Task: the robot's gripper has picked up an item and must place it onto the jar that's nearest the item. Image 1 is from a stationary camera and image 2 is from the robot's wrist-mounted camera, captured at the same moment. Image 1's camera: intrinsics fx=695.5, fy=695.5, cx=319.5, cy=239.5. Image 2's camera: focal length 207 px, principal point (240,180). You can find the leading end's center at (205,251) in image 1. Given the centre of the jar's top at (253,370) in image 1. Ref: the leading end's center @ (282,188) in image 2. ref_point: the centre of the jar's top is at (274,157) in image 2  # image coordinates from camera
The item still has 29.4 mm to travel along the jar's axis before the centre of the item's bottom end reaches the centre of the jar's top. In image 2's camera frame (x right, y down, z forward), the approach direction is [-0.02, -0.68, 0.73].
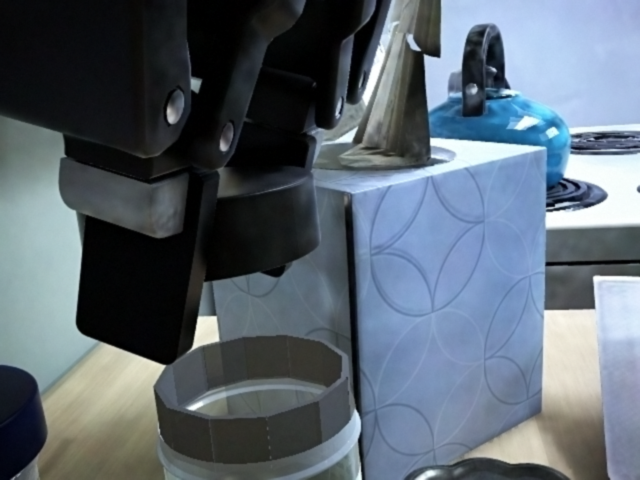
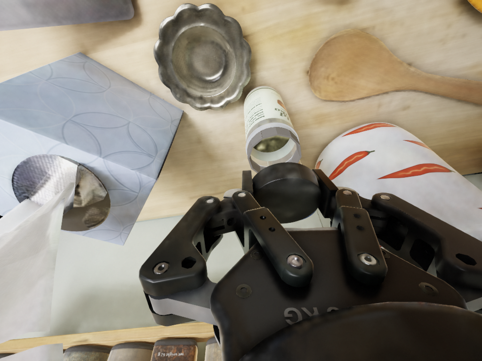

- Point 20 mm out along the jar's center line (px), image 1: (244,289)
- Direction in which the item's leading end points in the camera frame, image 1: [0.09, 0.97, 0.23]
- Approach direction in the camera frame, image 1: [0.07, 0.96, 0.25]
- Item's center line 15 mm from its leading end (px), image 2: (285,203)
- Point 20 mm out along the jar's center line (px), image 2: (278,172)
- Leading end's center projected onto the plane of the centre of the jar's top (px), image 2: (276,164)
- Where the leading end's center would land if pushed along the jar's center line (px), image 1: (220,373)
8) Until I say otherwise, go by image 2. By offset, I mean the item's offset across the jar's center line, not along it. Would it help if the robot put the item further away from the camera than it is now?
No
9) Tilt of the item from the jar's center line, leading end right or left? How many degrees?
Right, 1°
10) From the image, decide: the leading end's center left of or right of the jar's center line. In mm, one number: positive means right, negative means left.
0
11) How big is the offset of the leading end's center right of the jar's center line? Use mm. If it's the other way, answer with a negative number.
0
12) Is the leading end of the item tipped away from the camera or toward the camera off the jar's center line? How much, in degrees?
Toward, 1°
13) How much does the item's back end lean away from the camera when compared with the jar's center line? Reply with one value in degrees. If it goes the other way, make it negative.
1
